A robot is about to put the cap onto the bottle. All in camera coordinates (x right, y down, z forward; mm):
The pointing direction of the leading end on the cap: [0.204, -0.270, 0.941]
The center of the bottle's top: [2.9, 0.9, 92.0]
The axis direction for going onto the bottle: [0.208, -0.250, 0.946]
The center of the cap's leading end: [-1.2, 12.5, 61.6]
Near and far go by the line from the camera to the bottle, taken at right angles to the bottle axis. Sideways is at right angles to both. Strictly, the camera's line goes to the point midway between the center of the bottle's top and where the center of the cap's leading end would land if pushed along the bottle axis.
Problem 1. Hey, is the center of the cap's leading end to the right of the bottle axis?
yes

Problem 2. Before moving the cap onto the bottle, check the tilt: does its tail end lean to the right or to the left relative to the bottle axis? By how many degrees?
1° right

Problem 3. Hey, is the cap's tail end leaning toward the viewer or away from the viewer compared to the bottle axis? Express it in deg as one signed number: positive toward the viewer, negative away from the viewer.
-1

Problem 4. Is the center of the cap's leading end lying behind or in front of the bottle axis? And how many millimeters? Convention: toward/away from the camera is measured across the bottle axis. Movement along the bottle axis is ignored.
1.7 mm behind
